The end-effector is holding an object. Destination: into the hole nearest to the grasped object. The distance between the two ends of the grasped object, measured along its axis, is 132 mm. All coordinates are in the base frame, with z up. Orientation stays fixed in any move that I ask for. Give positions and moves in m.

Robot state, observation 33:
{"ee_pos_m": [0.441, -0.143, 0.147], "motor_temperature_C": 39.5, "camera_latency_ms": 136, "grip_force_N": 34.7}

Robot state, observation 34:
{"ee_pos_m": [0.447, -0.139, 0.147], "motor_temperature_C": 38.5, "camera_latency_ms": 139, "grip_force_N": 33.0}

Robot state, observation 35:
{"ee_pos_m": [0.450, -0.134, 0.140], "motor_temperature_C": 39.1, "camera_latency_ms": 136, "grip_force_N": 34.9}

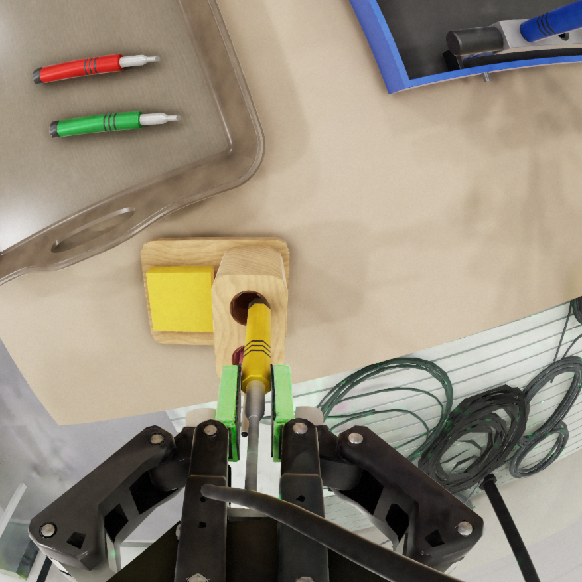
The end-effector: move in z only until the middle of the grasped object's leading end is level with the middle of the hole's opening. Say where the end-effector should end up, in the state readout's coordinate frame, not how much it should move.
[0.450, -0.134, 0.138]
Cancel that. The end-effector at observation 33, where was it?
[0.441, -0.143, 0.147]
